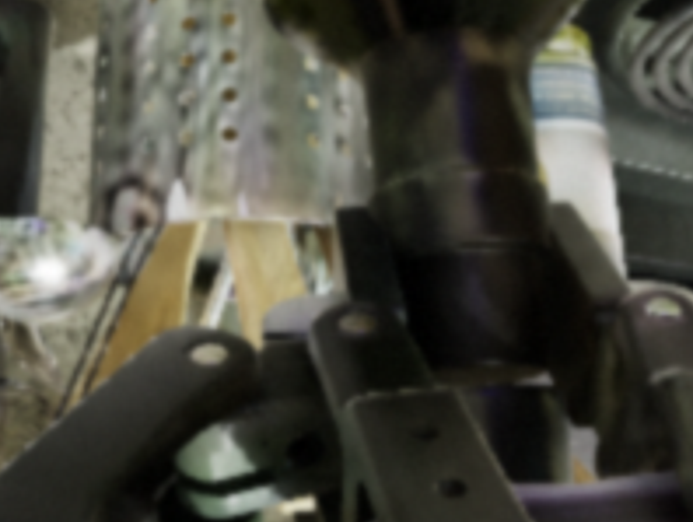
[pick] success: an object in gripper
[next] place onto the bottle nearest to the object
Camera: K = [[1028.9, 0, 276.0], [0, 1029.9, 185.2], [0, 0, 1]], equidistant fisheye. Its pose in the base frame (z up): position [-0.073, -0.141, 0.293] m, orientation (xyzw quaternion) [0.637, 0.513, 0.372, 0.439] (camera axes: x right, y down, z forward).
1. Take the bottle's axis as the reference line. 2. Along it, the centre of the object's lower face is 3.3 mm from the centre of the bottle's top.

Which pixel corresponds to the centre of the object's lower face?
(470, 397)

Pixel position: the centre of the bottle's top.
(470, 378)

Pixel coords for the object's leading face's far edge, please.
(471, 408)

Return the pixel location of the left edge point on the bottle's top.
(391, 383)

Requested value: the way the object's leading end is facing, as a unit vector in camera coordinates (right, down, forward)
[-0.02, -0.94, 0.33]

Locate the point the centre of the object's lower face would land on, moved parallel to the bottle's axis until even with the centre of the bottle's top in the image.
(469, 376)

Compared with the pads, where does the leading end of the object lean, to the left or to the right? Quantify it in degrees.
Unclear from this view: somewhere between 42° left and 12° right. A closer look or another angle would help.

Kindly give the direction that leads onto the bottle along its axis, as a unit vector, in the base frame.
[0.00, 0.00, -1.00]

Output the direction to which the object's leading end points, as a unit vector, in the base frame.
[0.00, 0.01, -1.00]

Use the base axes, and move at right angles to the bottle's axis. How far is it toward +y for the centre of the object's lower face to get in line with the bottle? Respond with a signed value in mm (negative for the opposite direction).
0

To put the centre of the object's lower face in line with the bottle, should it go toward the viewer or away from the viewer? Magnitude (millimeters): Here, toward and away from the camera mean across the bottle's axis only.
Unclear from this view: probably between 4 mm toward and 12 mm away. A closer look or another angle would help.
